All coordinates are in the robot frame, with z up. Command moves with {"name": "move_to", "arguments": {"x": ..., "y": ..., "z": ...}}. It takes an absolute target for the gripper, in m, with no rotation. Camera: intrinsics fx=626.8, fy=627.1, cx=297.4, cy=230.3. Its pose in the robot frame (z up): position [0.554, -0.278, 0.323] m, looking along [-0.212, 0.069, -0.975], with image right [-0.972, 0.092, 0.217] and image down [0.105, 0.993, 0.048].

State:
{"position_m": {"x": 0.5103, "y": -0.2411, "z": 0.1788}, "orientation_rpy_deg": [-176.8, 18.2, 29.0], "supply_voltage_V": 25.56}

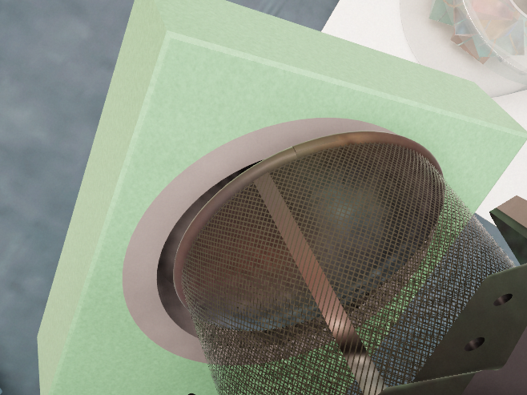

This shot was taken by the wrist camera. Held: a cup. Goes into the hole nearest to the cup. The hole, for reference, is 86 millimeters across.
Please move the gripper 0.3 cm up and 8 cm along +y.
{"name": "move_to", "arguments": {"x": 0.5103, "y": -0.1611, "z": 0.1818}}
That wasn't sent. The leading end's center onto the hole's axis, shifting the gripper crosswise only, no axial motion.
{"name": "move_to", "arguments": {"x": 0.5127, "y": -0.2272, "z": 0.1679}}
